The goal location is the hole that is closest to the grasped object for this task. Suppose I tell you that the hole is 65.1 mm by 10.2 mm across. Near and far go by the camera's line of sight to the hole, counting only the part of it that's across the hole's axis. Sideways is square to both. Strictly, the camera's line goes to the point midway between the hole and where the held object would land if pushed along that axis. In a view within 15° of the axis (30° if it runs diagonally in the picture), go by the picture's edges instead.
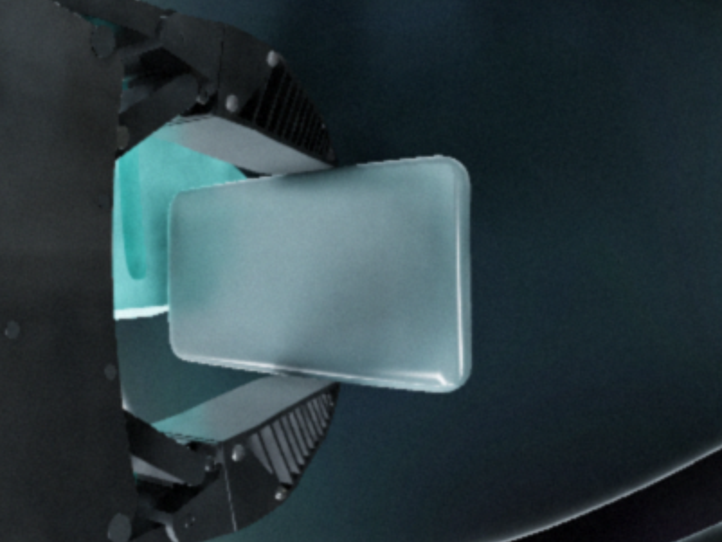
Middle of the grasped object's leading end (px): (172, 275)
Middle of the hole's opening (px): (130, 197)
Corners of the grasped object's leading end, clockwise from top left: (167, 200), (179, 202), (180, 347), (168, 349)
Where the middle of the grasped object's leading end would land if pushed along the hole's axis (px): (162, 278)
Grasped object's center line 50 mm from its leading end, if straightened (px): (252, 244)
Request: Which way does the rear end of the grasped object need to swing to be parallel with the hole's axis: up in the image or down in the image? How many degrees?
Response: Up, 10.8°
